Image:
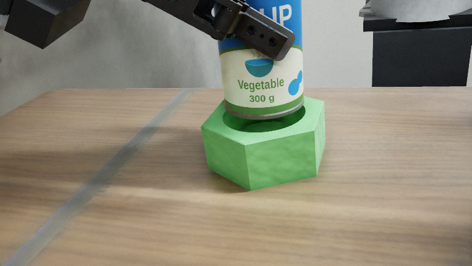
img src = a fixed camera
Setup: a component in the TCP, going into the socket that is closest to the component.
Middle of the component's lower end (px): (263, 102)
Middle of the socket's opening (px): (263, 113)
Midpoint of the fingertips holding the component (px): (280, 35)
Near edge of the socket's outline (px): (265, 132)
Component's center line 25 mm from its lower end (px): (261, 73)
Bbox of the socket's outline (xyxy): [222, 96, 305, 132]
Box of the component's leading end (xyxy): [224, 87, 304, 119]
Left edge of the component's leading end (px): (224, 105)
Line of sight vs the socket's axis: 66°
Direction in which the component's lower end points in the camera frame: [0.09, 0.89, 0.46]
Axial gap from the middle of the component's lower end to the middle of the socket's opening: 4 mm
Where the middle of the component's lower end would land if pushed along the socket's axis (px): (264, 106)
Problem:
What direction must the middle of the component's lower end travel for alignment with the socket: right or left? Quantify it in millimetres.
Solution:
Left, 1 mm
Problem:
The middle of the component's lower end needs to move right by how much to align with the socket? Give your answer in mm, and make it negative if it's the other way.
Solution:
-1
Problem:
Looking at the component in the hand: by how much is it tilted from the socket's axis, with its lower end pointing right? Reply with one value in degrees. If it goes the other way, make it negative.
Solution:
-2
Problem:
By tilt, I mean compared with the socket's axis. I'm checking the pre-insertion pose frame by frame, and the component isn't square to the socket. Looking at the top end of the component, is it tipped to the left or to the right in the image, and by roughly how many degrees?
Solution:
To the right, about 2°
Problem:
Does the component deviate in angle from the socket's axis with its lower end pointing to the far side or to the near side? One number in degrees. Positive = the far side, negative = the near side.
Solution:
0
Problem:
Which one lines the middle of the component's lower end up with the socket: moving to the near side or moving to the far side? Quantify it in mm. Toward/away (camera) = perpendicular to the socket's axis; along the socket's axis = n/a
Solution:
Near side, 13 mm
